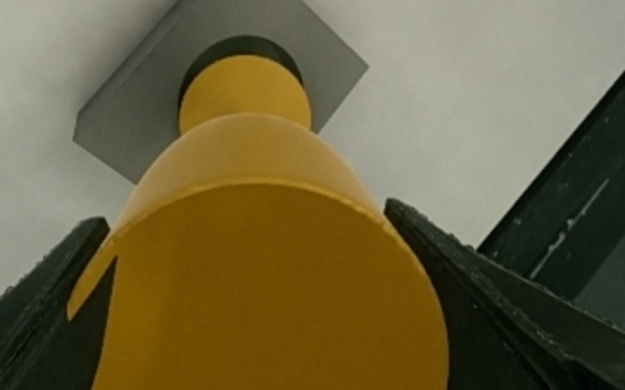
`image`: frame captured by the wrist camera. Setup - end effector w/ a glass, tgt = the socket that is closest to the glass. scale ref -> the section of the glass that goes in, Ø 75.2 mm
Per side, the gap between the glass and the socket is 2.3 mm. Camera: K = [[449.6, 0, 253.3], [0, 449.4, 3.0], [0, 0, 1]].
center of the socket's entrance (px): (243, 100)
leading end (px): (245, 119)
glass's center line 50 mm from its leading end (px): (246, 153)
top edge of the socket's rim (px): (243, 35)
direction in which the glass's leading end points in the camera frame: [-0.03, -0.06, 1.00]
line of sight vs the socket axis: 23°
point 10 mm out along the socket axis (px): (248, 105)
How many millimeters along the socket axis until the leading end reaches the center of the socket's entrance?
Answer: Unclear at this size: about 0 to 20 mm. A closer look would help.
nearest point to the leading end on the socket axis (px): (251, 107)
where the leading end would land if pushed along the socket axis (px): (238, 112)
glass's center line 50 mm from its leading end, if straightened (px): (277, 152)
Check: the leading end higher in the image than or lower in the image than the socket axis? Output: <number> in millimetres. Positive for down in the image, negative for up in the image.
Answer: 7
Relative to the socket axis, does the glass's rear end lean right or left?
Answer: left
